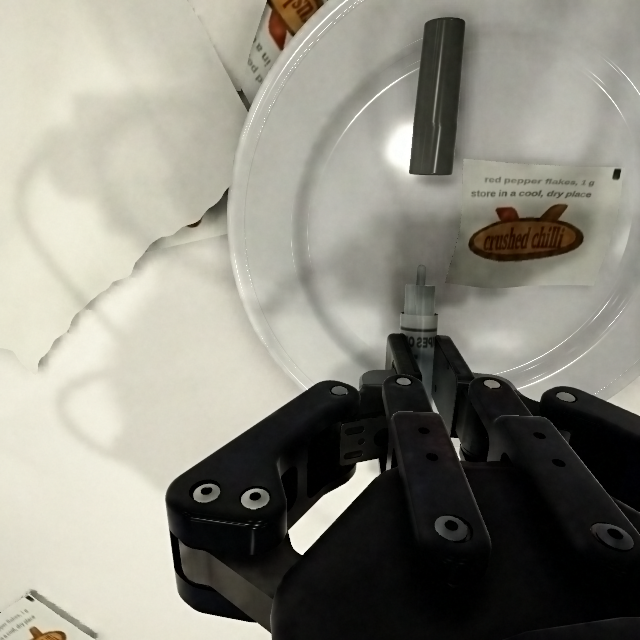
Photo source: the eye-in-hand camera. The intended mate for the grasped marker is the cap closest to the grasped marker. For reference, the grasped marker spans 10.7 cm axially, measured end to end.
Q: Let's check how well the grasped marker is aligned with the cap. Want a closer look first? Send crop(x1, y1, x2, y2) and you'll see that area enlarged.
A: crop(310, 80, 600, 370)
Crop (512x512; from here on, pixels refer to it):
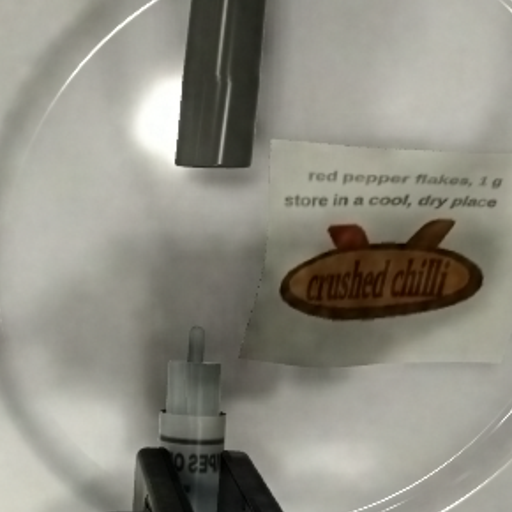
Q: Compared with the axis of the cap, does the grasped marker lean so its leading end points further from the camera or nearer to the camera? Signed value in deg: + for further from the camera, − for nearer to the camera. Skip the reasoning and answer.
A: 13
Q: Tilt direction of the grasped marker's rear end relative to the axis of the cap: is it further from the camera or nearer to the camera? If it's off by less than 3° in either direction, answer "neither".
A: nearer
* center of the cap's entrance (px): (212, 166)
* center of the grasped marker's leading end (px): (197, 325)
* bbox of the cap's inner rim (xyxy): [182, 165, 243, 168]
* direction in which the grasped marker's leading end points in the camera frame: [0.02, -0.99, -0.13]
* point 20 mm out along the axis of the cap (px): (202, 267)
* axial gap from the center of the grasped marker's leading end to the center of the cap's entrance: 32.1 mm
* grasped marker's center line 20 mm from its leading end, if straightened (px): (189, 414)
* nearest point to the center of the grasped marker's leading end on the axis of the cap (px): (197, 324)
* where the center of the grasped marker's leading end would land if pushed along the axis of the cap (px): (212, 167)
